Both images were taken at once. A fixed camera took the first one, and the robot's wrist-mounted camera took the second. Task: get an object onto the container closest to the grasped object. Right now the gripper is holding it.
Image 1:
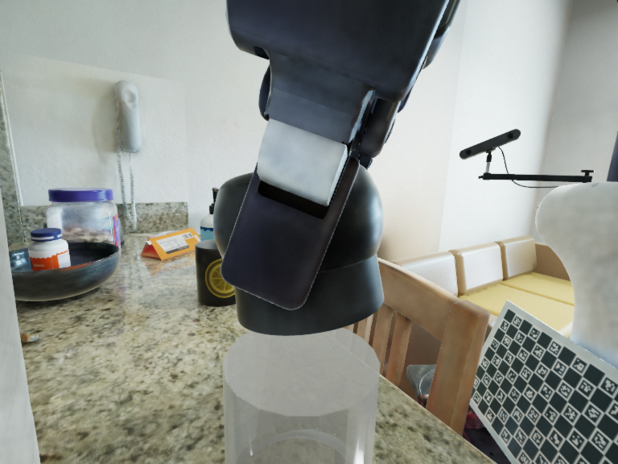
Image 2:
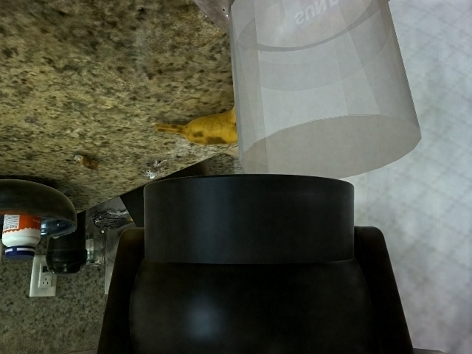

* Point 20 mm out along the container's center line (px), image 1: (304, 286)
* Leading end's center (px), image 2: (248, 189)
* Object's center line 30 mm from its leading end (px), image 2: (248, 322)
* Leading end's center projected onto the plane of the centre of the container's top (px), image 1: (310, 321)
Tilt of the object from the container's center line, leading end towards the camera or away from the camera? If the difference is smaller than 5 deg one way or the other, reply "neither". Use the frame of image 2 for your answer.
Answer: Towards
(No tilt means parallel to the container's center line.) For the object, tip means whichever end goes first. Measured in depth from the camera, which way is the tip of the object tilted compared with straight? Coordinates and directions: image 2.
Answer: Toward the camera
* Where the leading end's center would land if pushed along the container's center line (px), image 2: (245, 163)
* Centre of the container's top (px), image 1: (302, 356)
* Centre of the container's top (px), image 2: (326, 156)
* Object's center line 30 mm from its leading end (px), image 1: (298, 214)
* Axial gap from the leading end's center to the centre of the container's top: 6.6 mm
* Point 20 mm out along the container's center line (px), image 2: (340, 239)
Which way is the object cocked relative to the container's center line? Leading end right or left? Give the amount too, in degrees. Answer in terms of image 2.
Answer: Right, 6 deg
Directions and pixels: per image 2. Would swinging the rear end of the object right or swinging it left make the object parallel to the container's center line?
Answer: Right
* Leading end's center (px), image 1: (310, 303)
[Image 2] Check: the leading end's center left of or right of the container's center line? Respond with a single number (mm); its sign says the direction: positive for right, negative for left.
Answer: -19.3
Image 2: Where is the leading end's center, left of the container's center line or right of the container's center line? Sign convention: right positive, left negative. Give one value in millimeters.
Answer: -19.3
